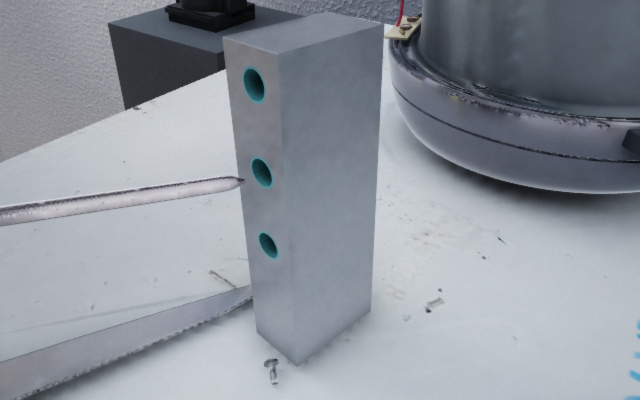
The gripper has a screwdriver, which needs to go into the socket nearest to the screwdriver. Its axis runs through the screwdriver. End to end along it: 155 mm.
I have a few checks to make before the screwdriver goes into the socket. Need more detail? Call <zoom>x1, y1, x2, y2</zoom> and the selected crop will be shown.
<zoom>140, 90, 290, 240</zoom>
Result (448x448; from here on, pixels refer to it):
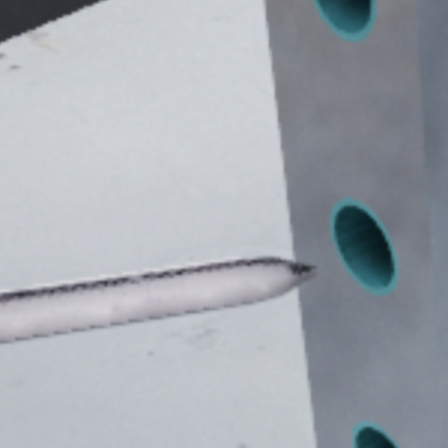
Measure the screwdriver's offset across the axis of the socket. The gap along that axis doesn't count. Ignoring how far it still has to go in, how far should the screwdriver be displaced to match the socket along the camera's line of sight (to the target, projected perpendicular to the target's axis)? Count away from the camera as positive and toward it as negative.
+2.3 mm
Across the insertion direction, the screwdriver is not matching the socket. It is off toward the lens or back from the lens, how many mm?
Toward the lens, 2.3 mm.
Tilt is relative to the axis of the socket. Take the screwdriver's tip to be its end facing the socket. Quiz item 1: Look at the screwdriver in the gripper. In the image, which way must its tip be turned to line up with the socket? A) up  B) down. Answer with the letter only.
A
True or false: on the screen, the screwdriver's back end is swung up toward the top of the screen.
True
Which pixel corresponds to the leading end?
(314, 271)
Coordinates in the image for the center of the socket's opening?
(363, 247)
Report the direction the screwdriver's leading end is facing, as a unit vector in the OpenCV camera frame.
[0.79, -0.14, 0.60]
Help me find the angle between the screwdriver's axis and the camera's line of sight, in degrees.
61°
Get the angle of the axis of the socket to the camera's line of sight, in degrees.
59°
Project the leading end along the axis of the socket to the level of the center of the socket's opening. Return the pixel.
(376, 243)
